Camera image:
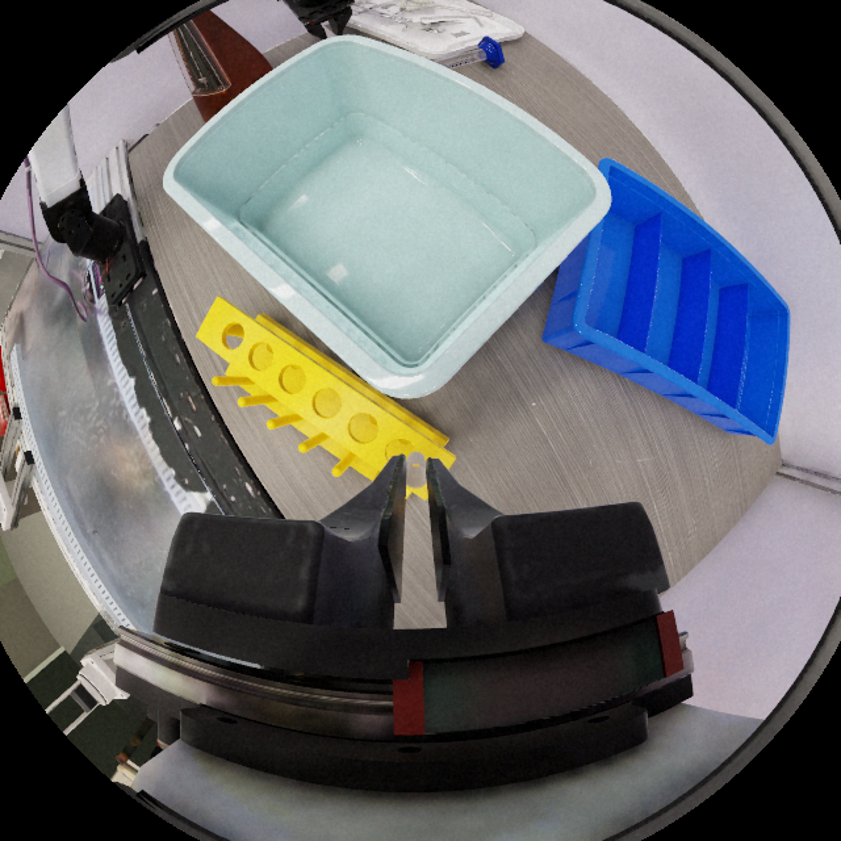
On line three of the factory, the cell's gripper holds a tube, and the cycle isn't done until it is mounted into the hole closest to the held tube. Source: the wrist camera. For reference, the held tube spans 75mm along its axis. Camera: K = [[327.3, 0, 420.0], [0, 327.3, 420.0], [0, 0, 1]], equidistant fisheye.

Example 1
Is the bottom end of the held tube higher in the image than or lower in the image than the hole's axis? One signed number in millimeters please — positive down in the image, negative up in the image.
1.8
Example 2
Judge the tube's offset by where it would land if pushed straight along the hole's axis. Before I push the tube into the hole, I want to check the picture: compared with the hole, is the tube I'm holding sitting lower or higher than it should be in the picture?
lower
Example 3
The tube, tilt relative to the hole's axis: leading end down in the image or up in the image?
down
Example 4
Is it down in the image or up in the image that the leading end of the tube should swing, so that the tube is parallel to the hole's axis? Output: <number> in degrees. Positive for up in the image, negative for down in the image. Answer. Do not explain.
8
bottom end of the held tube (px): (416, 459)
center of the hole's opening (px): (400, 453)
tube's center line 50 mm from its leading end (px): (415, 468)
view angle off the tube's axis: 6 degrees
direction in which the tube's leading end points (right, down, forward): [-0.01, 0.02, 1.00]
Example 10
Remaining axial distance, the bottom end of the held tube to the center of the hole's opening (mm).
Hard to tell when looking along the axis: probably 0 to 17 mm. A look from the side would settle it.
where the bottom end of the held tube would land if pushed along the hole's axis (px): (416, 456)
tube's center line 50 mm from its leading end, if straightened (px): (415, 480)
